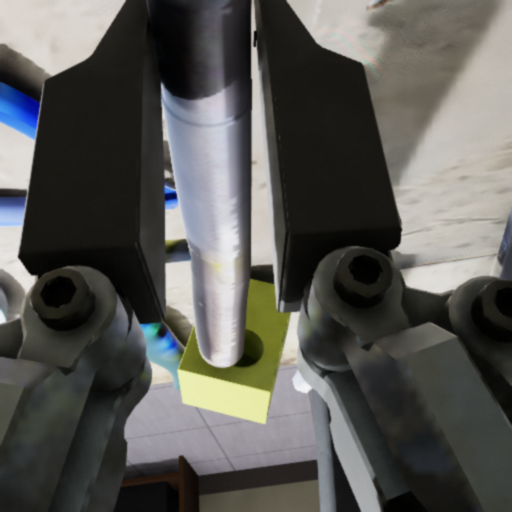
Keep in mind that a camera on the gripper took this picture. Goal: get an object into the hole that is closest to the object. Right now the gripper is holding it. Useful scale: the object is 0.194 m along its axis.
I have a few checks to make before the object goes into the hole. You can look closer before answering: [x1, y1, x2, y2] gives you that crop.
[100, 240, 360, 500]
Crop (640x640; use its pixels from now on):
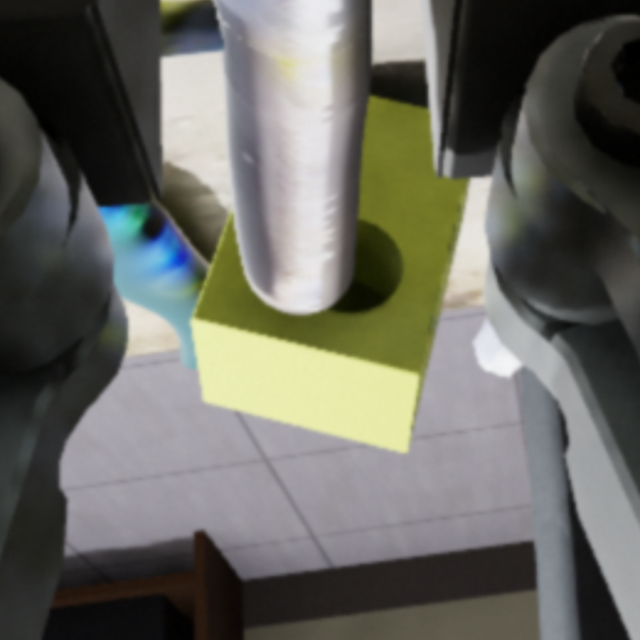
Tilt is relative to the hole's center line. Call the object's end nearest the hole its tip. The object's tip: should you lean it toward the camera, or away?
toward
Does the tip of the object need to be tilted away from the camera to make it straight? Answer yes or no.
no
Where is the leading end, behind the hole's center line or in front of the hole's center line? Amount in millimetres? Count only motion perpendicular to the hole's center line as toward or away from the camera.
In front, 9.4 mm
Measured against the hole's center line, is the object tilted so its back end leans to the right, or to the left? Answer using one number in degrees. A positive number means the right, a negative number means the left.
0
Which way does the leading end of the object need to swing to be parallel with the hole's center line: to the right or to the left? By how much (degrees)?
0°
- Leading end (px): (299, 263)
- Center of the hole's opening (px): (347, 263)
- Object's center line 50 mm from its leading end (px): (293, 137)
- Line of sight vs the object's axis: 19°
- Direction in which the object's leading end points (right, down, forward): [-0.04, 0.48, 0.88]
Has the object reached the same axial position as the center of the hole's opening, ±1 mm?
No
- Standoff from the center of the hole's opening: 17.5 mm
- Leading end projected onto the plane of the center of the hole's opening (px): (300, 310)
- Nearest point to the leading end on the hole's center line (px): (349, 214)
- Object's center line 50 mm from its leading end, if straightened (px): (297, 87)
